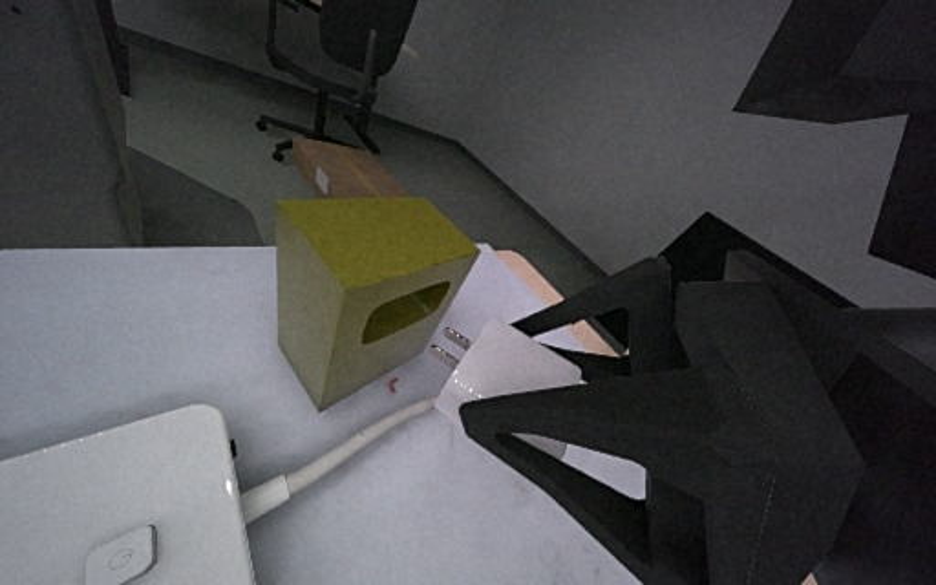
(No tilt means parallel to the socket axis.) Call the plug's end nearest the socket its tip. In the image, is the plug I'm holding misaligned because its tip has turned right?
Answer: No
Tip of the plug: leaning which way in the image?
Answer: Left
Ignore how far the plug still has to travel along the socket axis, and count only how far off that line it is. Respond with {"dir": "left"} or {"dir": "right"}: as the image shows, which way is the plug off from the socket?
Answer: {"dir": "right"}
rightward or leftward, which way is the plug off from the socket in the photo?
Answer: rightward
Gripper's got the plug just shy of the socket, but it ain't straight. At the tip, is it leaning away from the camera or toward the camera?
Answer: Toward
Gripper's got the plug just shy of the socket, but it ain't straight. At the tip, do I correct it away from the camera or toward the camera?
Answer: Away
